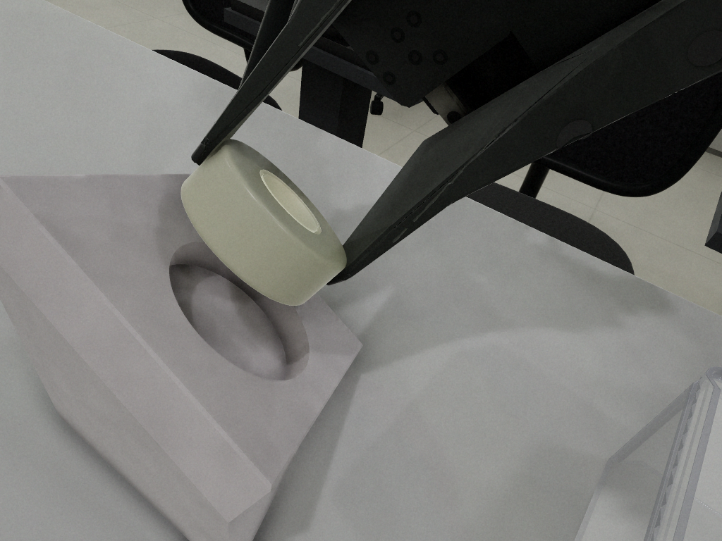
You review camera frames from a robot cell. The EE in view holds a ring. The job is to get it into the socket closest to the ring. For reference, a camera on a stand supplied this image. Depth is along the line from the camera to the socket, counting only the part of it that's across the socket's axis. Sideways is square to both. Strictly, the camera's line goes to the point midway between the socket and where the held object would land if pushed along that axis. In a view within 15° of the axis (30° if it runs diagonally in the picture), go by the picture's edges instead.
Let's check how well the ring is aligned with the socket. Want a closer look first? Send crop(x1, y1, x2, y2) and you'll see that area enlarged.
crop(30, 110, 450, 530)
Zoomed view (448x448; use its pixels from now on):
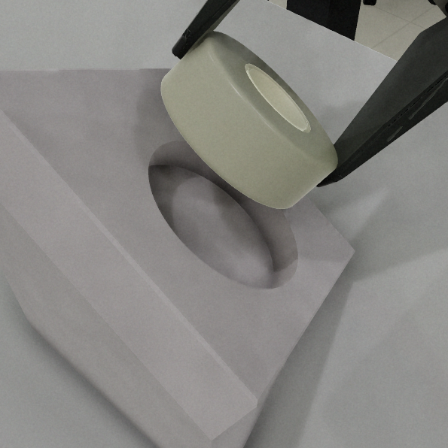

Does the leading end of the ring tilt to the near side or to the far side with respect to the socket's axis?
near side

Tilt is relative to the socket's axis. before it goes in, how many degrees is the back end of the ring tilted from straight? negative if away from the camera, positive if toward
-5°
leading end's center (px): (231, 142)
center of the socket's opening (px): (230, 210)
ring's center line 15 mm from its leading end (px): (271, 105)
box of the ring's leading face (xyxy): [158, 76, 293, 211]
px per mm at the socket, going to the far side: 1.9
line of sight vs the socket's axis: 60°
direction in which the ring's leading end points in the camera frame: [-0.74, 0.64, 0.20]
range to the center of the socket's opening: 14.6 cm
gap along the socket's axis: 0.0140 m
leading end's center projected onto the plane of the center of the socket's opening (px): (199, 175)
